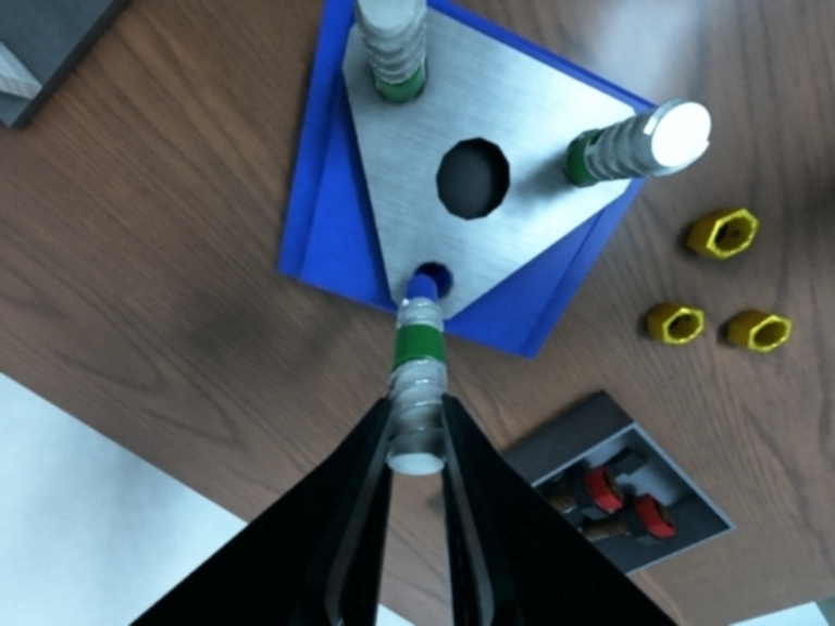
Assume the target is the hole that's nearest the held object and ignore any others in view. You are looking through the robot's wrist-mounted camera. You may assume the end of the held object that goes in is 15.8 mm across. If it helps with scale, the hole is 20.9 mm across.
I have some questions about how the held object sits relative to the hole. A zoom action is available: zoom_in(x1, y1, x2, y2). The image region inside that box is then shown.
zoom_in(360, 230, 510, 380)
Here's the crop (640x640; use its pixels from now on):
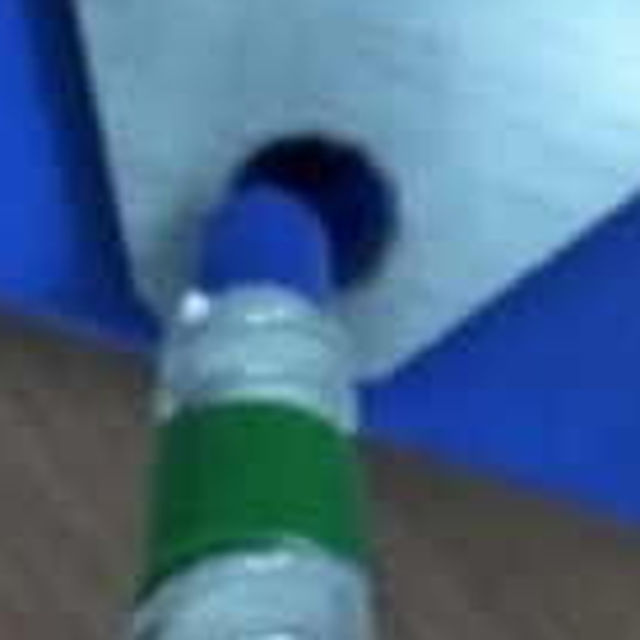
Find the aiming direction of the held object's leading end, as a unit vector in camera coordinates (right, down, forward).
[0.03, -0.66, 0.75]
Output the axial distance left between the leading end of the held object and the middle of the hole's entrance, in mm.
5.7
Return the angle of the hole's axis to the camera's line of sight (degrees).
16
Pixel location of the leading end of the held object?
(260, 232)
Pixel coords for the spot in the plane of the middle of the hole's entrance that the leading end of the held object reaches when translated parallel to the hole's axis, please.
(261, 220)
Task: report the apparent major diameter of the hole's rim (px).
179
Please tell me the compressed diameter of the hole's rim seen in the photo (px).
171
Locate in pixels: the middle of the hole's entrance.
(307, 221)
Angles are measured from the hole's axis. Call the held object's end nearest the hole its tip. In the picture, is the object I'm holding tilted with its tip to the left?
No
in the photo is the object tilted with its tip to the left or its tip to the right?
right
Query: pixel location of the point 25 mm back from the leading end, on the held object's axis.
(257, 372)
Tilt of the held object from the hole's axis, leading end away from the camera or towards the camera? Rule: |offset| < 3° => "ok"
Towards
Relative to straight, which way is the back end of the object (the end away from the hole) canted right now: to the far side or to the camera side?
Far side
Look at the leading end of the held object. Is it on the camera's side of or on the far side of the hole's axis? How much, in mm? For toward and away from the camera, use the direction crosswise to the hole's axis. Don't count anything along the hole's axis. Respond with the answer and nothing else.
0.6 mm to the camera's side
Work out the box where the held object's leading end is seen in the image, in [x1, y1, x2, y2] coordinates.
[202, 183, 319, 278]
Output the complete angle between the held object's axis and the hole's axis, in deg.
19
